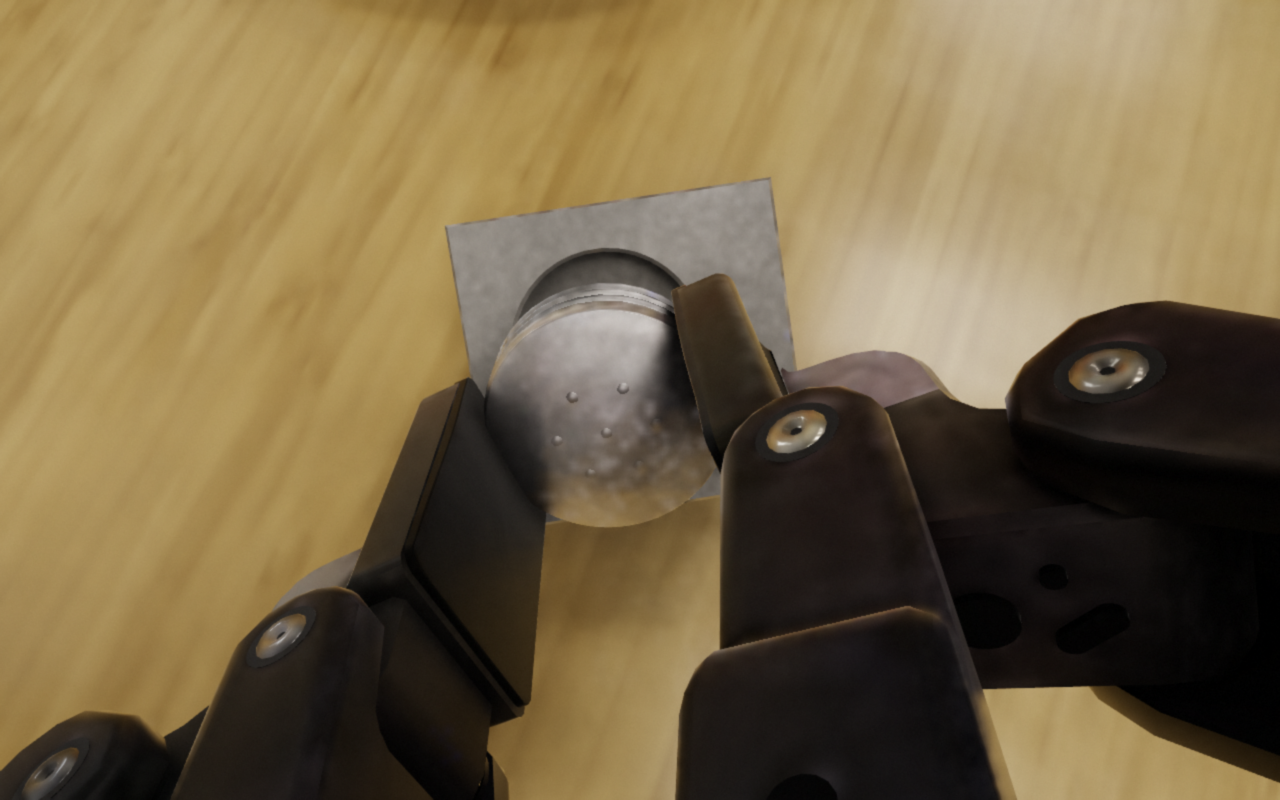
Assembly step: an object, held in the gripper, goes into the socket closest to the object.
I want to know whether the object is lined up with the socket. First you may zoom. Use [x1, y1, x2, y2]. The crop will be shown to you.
[430, 200, 860, 630]
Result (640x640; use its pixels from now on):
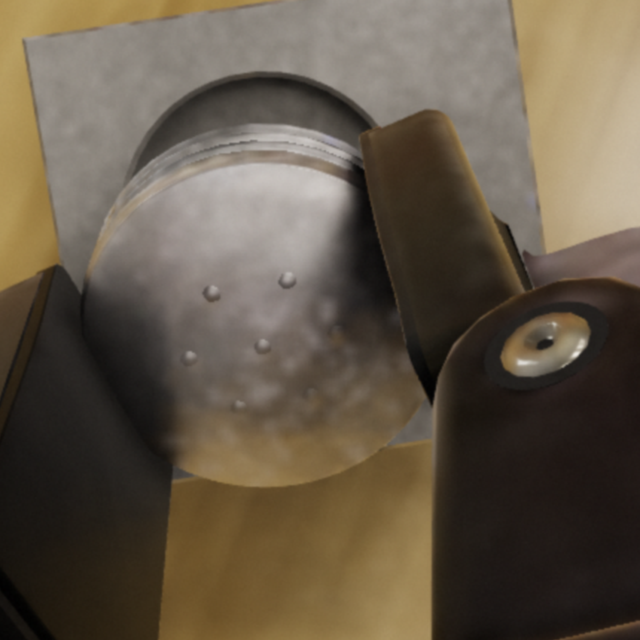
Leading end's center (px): (265, 290)
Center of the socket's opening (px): (266, 220)
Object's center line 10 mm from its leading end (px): (263, 342)
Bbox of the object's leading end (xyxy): [91, 123, 435, 438]
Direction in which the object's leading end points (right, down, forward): [-0.02, -0.42, 0.91]
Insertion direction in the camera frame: [-0.04, -0.08, 1.00]
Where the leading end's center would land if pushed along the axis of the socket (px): (264, 270)

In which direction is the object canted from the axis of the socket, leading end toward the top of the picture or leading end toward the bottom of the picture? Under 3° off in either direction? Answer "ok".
Up

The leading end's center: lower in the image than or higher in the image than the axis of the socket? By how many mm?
6 mm lower

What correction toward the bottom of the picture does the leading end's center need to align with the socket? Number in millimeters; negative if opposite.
-6
